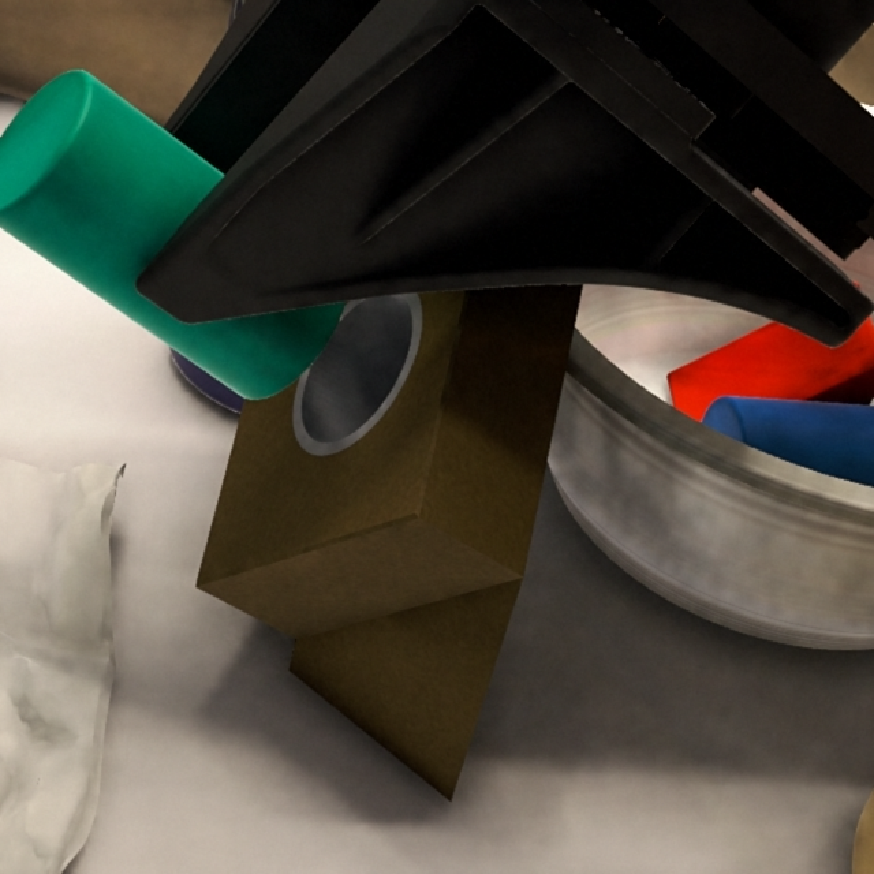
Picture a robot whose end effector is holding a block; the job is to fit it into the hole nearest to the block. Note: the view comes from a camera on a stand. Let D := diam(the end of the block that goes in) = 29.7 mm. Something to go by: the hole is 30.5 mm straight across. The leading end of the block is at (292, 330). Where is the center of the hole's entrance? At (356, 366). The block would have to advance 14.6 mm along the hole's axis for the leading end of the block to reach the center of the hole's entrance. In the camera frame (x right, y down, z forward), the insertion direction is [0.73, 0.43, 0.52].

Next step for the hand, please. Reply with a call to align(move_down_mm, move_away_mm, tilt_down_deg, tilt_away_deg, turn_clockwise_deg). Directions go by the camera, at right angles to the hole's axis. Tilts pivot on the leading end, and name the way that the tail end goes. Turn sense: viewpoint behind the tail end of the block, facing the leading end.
align(-0.2, -0.5, 5, -1, 0)
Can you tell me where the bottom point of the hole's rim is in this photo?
(312, 439)
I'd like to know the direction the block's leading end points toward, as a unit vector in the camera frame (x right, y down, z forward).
[0.70, 0.51, 0.50]
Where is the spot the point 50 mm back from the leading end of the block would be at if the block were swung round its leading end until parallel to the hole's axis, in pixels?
(66, 195)
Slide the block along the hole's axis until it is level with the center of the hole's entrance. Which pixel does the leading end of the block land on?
(354, 367)
